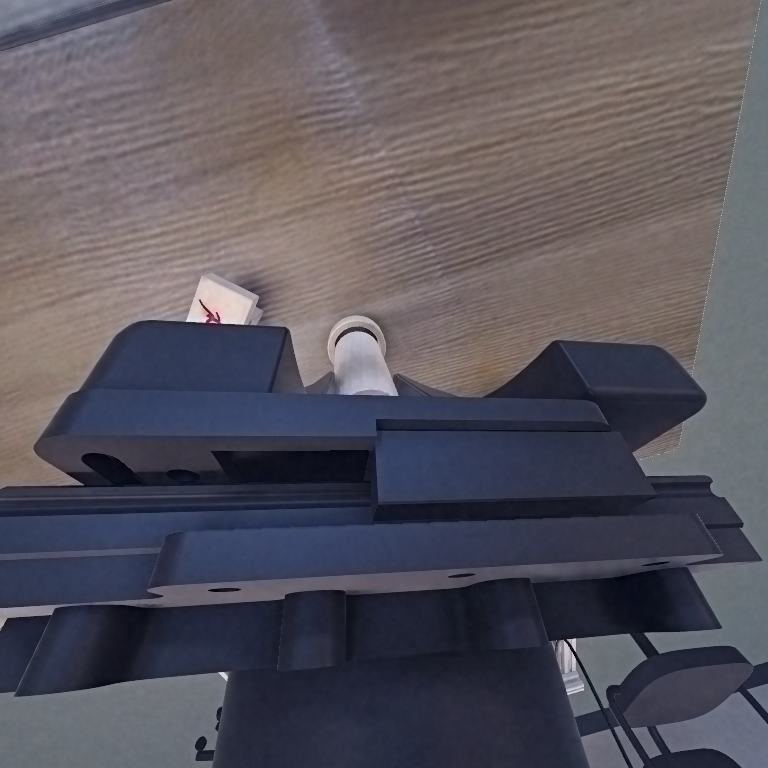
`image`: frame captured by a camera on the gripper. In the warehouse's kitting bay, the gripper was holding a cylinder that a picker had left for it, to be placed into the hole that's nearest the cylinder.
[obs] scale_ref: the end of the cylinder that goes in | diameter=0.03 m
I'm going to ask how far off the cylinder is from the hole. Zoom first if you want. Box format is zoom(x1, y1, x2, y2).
zoom(280, 300, 400, 420)
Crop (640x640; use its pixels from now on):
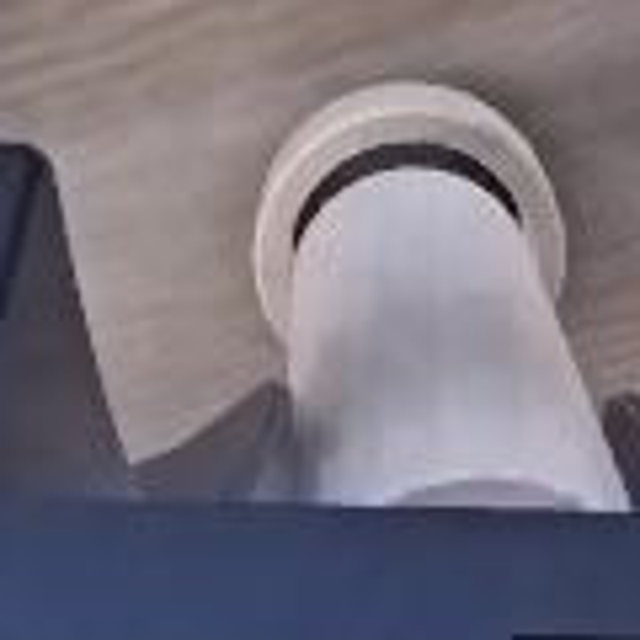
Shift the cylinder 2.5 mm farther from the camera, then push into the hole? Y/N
Yes. It's already straight, so go ahead.
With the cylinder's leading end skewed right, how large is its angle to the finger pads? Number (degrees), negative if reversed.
0
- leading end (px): (414, 285)
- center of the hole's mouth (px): (411, 261)
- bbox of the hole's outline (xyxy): [285, 140, 534, 376]
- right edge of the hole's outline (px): (534, 247)
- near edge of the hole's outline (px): (395, 139)
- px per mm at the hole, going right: 7.4
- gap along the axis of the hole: 17.2 mm
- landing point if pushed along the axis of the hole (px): (408, 243)
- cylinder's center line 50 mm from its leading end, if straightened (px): (434, 450)
